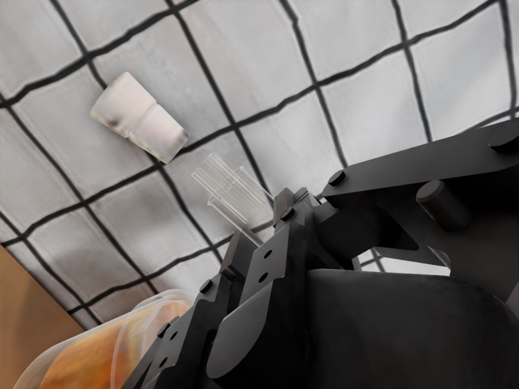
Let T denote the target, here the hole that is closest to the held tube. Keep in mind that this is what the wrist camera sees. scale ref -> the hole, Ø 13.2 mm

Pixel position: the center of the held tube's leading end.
(201, 163)

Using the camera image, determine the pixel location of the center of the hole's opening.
(178, 150)

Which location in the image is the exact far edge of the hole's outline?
(178, 149)

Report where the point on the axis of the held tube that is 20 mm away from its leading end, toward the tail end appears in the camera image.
(238, 197)

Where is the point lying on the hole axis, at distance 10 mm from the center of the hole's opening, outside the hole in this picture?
(198, 166)

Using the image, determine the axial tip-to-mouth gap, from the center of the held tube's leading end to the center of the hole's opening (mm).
10.0 mm

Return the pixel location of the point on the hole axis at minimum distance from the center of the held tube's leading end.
(198, 166)

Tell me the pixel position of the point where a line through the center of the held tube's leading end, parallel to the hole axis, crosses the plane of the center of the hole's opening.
(181, 147)

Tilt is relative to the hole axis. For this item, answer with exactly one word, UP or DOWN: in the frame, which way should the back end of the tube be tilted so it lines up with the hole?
UP

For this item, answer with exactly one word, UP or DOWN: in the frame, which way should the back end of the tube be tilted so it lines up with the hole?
UP

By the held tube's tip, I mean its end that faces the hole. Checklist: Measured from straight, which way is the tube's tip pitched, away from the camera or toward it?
The tip is pitched 4° away from the camera.
